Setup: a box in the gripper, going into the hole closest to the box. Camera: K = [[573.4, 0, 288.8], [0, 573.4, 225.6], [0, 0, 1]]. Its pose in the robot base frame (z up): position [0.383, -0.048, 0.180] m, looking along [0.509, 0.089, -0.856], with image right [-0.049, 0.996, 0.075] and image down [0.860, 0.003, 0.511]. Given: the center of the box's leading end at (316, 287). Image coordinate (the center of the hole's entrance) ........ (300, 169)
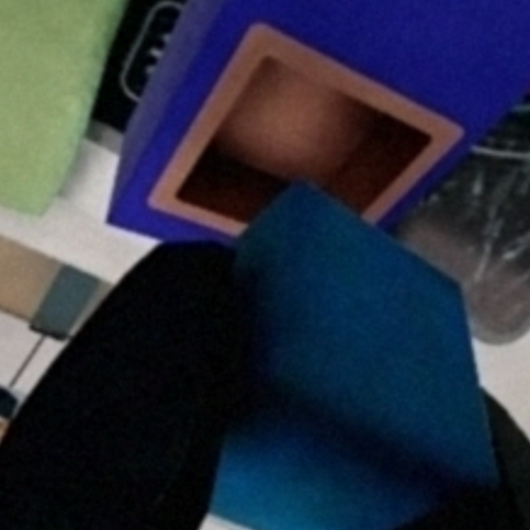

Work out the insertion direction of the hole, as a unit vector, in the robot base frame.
[-0.29, 0.00, -0.96]
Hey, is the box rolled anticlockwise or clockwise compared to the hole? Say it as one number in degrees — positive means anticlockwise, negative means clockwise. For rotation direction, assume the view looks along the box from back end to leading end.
-6
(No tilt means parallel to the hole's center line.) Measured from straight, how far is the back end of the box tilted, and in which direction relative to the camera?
6°, toward the camera
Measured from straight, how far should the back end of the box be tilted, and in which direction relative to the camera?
6°, away from the camera
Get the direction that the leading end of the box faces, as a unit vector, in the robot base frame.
[-0.20, 0.15, -0.97]
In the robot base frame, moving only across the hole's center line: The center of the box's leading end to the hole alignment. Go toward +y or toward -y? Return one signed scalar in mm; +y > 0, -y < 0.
0
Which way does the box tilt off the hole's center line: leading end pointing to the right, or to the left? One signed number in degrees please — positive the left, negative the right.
-8
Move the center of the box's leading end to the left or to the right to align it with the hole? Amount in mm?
0 mm
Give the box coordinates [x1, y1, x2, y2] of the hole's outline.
[172, 51, 436, 252]
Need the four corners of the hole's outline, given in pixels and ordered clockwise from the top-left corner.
(264, 51), (436, 138), (325, 252), (172, 198)
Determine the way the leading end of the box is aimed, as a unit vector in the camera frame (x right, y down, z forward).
[0.08, -0.67, 0.74]
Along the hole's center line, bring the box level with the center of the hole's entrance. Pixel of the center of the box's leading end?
(303, 170)
